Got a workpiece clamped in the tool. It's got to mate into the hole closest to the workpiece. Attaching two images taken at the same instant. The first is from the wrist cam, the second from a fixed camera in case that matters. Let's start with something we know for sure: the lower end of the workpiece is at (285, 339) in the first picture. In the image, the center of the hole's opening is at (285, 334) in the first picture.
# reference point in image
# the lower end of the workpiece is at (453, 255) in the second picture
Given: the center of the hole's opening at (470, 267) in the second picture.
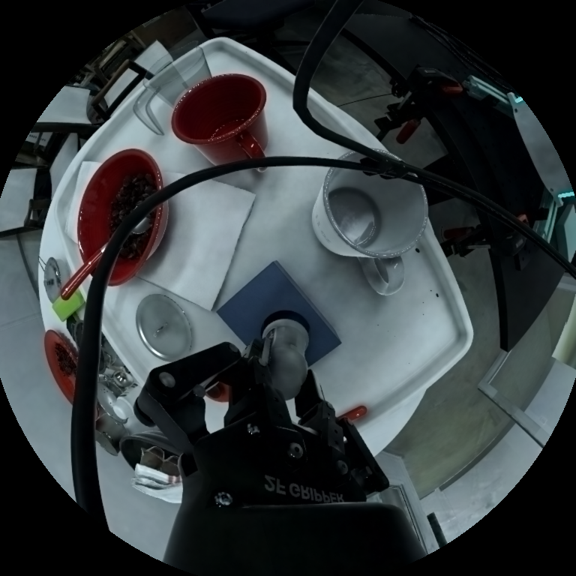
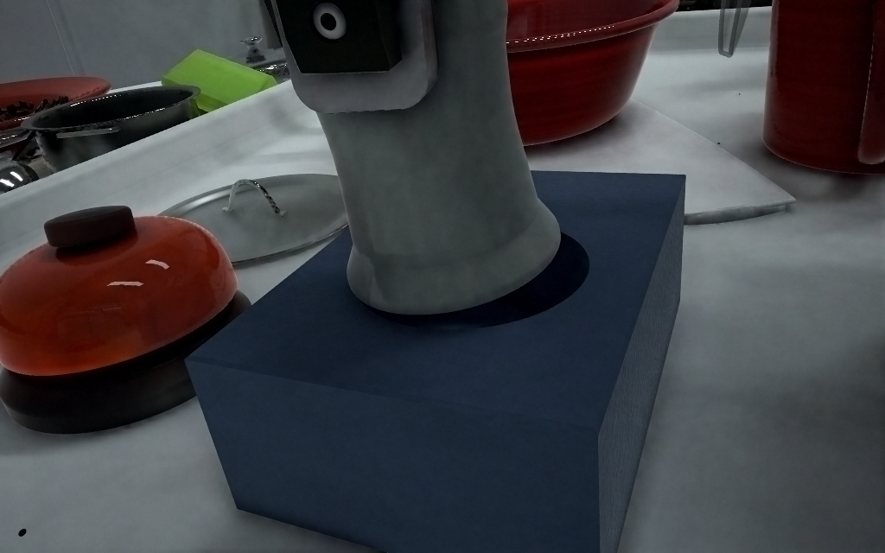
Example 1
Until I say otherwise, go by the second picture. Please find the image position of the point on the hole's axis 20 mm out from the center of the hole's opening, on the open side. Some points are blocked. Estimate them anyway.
(460, 178)
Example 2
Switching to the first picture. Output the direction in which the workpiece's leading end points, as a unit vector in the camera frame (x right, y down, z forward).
[0.04, -0.27, 0.96]
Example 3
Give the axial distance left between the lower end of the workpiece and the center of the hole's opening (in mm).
4.0 mm
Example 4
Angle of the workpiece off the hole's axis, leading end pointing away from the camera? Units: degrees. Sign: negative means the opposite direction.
-6
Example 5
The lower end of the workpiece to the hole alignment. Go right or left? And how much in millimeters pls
Left, 0.4 mm
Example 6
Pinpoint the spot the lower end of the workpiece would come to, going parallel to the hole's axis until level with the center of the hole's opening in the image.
(285, 337)
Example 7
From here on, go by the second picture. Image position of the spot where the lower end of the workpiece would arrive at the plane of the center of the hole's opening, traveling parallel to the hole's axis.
(455, 272)
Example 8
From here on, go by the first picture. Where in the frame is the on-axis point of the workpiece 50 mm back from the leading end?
(281, 371)
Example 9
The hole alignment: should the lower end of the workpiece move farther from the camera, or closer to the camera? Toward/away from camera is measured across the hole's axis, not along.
Closer
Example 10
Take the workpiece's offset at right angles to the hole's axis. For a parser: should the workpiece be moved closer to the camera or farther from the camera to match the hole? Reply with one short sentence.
It should be moved closer to the camera.
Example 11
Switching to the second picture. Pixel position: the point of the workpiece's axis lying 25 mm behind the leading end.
(425, 142)
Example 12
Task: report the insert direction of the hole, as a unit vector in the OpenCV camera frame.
[0.12, 0.88, 0.46]
